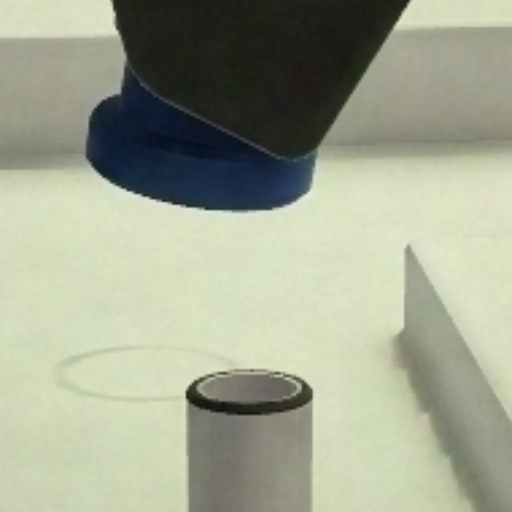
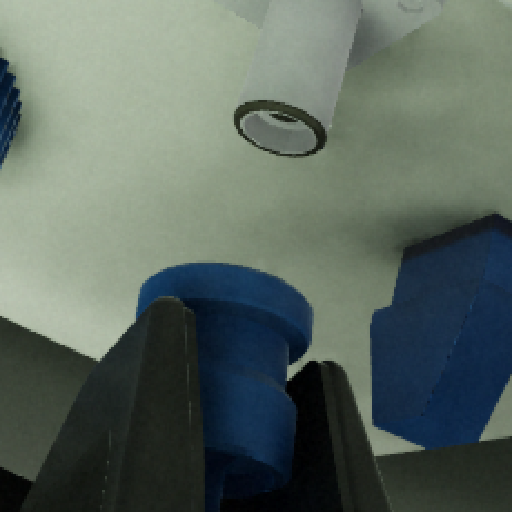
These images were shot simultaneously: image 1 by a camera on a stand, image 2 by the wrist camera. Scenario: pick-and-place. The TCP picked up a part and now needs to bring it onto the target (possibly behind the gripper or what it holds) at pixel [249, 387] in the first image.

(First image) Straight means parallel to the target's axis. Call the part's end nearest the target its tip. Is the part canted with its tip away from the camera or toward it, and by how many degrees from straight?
Tip away from the camera, 4°
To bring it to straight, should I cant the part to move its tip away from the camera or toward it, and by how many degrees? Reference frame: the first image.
Tip toward the camera, 4°
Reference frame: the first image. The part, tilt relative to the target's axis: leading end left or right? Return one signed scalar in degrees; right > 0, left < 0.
-9
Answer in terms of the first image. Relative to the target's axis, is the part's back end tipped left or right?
right
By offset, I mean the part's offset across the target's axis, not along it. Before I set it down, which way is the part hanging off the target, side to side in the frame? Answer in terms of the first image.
Left
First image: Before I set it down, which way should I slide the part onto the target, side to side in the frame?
Right
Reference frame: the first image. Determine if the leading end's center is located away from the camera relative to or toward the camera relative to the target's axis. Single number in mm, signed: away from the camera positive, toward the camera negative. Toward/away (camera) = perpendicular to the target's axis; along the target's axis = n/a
-1.9
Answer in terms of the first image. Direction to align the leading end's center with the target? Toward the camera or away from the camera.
away
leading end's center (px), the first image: (197, 174)
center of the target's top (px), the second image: (278, 133)
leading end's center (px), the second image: (227, 301)
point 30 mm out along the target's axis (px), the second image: (178, 462)
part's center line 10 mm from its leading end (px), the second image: (211, 412)
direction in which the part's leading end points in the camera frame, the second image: [0.13, -0.83, 0.55]
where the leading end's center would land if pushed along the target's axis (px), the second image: (272, 152)
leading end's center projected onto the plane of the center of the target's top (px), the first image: (199, 396)
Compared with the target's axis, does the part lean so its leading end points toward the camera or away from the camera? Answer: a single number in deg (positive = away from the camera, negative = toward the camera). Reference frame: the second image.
6
